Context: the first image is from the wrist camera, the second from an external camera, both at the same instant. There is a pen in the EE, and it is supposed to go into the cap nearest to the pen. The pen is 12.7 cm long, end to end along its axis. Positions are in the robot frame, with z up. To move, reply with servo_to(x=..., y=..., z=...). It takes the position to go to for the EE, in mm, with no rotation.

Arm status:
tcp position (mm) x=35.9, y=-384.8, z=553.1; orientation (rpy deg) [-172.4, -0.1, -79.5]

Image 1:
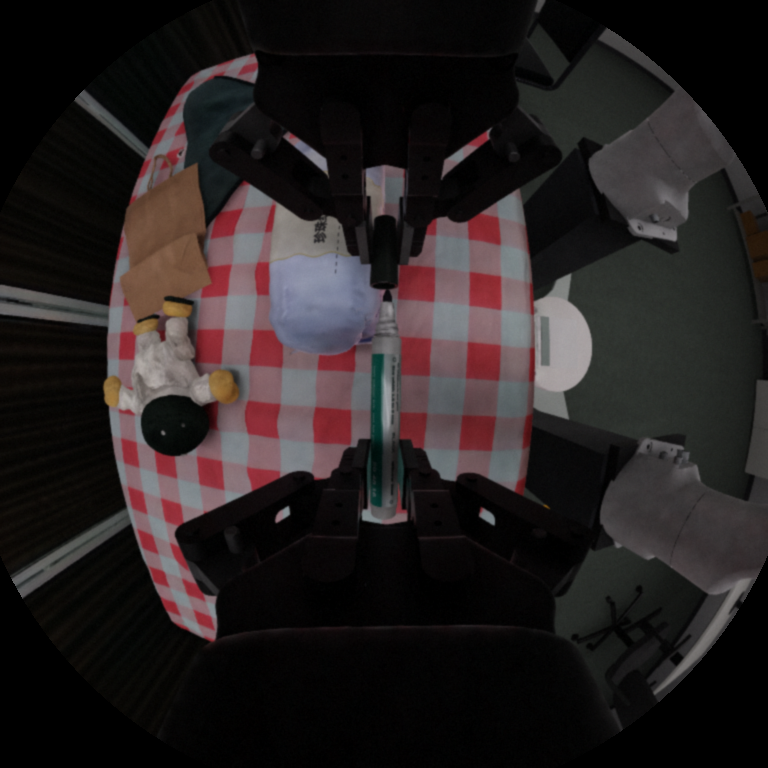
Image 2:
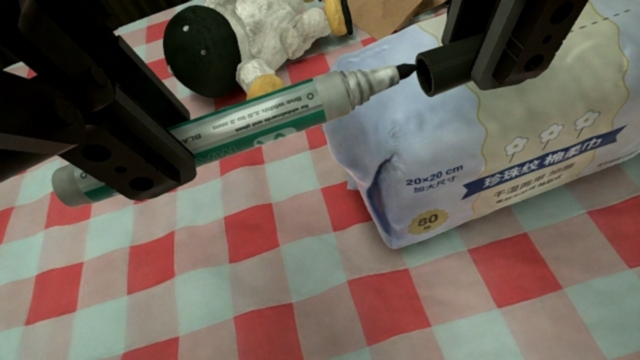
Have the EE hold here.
servo_to(x=35.9, y=-384.8, z=553.1)
